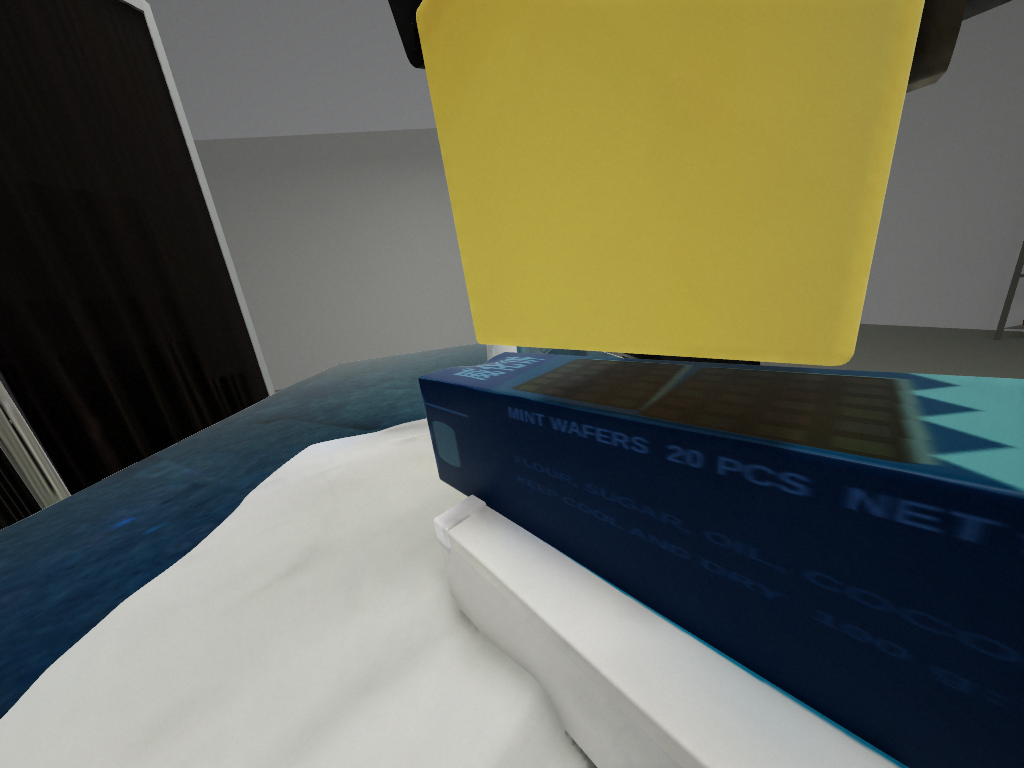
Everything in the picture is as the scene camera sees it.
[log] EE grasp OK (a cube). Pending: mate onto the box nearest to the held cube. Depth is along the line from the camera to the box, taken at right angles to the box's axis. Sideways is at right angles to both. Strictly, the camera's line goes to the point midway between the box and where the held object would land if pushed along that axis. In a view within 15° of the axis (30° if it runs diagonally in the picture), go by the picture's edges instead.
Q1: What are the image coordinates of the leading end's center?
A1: (659, 317)
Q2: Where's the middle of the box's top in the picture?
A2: (668, 382)
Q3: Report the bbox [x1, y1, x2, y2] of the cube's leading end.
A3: [476, 285, 860, 371]
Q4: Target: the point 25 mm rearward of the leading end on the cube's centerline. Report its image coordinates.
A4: (658, 212)
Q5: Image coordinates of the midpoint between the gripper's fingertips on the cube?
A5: (657, 167)
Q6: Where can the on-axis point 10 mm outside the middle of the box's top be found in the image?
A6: (668, 346)
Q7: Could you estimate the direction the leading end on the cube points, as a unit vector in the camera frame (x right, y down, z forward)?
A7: [0.16, 0.93, 0.32]
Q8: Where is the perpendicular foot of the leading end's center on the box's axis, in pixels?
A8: (669, 316)
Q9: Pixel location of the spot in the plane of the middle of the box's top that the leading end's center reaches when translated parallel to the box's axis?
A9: (659, 382)
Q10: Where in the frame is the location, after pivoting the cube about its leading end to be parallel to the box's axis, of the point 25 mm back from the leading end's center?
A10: (660, 213)
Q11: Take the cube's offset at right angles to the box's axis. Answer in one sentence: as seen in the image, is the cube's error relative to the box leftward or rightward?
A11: Its error is leftward.
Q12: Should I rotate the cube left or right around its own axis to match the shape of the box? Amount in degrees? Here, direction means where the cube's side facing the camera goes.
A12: 1° right
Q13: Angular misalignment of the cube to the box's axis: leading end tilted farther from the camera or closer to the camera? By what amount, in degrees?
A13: 4° farther
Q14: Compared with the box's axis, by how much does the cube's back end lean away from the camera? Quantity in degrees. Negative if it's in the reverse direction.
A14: -4
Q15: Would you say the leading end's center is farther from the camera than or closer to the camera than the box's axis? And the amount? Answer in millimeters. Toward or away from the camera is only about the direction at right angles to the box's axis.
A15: 0 mm
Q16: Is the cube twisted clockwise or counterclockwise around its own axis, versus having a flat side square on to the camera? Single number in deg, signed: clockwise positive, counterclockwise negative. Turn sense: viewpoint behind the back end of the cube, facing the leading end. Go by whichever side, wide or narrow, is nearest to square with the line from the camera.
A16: 22
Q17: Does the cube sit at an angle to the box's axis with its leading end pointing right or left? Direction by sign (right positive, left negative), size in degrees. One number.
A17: 1
